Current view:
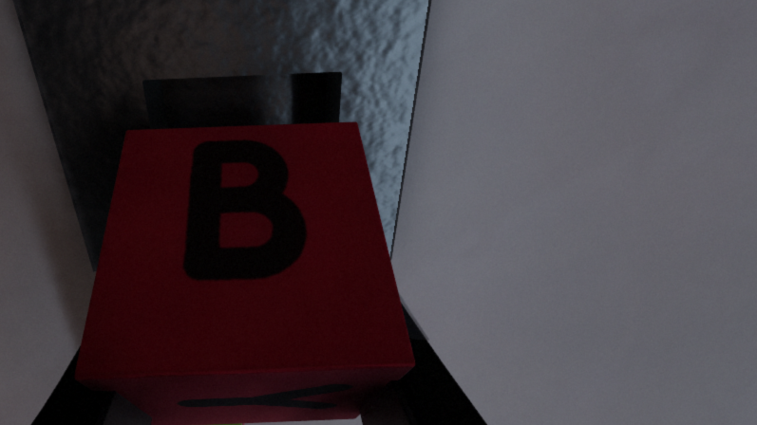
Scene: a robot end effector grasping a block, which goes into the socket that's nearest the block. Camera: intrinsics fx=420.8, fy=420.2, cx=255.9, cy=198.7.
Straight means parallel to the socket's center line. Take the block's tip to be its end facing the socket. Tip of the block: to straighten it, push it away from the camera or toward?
Away
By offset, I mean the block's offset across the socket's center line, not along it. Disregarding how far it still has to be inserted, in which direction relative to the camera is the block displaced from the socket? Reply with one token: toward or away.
away
